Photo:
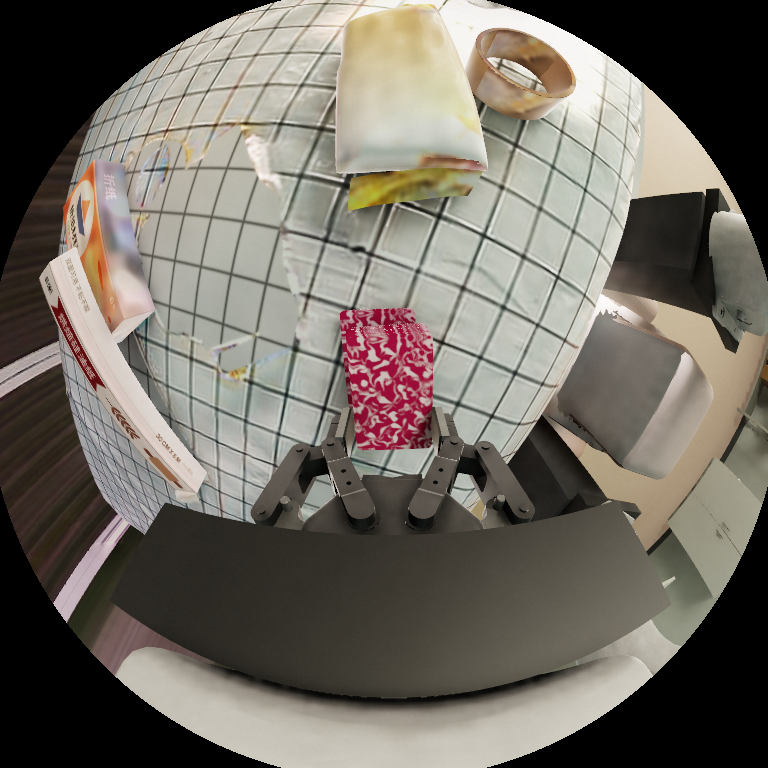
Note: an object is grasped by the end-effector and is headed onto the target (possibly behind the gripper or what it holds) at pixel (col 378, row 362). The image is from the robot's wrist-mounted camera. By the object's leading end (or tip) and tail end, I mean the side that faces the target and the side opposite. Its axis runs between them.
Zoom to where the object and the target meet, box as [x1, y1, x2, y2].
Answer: [270, 240, 470, 440]
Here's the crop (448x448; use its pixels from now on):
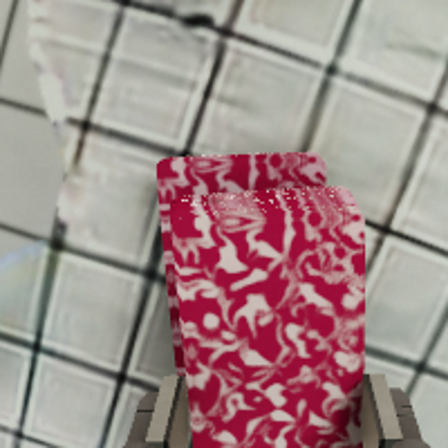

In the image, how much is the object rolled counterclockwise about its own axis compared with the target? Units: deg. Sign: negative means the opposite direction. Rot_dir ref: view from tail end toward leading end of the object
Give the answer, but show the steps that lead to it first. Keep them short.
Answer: Across its leading end, its midline runs from x=181, y=330 to x=357, y=320
Matched to the target, that would run from x=181, y=328 to x=357, y=322
So it's rolled about 1° counterclockwise
So: 1

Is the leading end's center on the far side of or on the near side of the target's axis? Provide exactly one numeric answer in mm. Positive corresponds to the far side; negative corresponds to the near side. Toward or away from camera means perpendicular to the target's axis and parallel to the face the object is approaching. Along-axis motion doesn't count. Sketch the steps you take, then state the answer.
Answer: Leading end at x=269, y=325, target at x=244, y=274
Gap along the axis ≈ 27.9 mm
Pushed straight on, it lands at x=270, y=295
Its miss has a component of 17.7 px to the far side
Scale that way ≈ 2.56 px/mm
Offset = 17.7 / 2.56 = 6.9 mm
So: 6.9

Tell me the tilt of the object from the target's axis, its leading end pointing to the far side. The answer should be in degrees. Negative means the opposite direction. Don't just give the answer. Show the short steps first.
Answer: Leading end at x=269, y=325
10 mm back along its center line: x=268, y=334
If it were straight, that would be at x=268, y=338
The difference has a component of 3.7 px to the near side
At about 2.91 px/mm, that's 3.7 / 2.91 = 1.3 mm
Its tail end leans asin(1.3 / 10) = 7° that way, so its leading end points to the far side
So: 7
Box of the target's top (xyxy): [153, 150, 324, 382]
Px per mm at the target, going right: 2.7
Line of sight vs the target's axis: 19°
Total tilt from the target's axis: 7°
